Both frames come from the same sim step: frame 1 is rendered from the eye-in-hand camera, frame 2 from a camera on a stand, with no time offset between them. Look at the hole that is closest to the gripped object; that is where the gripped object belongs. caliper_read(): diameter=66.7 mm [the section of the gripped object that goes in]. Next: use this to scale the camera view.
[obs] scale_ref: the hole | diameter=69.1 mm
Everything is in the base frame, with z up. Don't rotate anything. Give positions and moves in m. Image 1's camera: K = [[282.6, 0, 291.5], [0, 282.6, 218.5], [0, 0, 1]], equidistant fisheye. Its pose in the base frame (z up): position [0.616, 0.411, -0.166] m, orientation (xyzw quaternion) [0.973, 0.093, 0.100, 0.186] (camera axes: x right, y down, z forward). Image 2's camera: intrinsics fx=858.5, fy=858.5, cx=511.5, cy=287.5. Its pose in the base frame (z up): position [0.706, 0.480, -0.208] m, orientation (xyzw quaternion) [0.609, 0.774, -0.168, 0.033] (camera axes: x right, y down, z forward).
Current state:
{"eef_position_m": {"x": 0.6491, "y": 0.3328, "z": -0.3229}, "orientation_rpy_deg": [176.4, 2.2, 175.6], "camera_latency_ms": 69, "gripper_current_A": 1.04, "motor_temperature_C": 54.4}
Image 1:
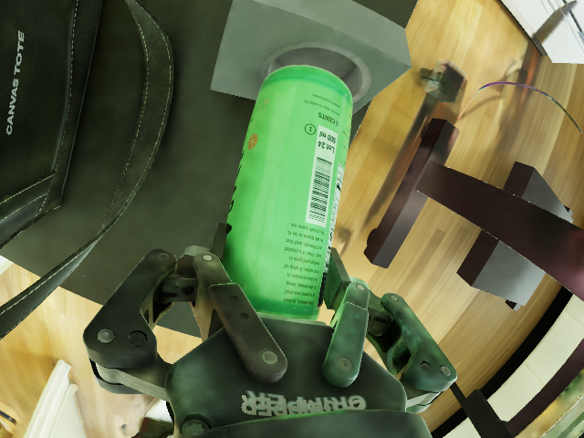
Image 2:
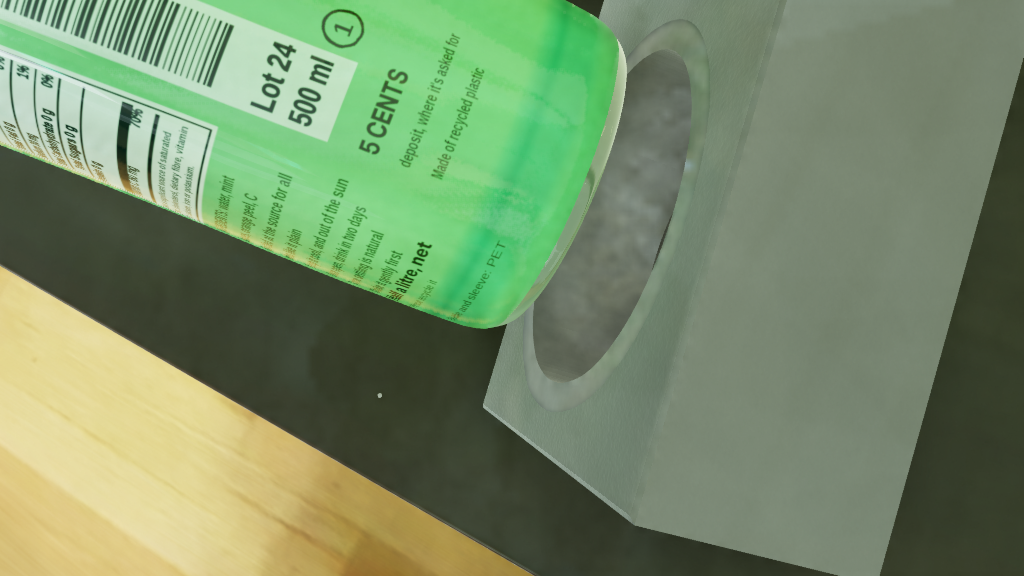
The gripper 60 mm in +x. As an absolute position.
{"x": 0.7091, "y": 0.3328, "z": -0.3229}
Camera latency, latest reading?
69 ms
